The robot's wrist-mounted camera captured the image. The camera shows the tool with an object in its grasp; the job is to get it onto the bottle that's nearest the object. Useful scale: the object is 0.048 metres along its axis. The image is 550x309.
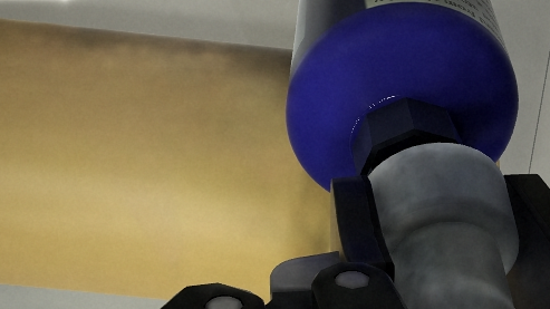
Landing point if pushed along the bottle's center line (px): (425, 174)
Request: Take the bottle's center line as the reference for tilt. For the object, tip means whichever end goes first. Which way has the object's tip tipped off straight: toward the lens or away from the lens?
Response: Toward the lens, by 6°.
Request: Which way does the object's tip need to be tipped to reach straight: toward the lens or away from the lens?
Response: Away from the lens, by 6°.
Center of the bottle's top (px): (414, 176)
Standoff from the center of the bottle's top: 7 mm
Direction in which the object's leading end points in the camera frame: [-0.02, -0.57, 0.82]
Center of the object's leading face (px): (431, 197)
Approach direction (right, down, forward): [0.00, -0.49, 0.87]
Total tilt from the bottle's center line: 6 degrees
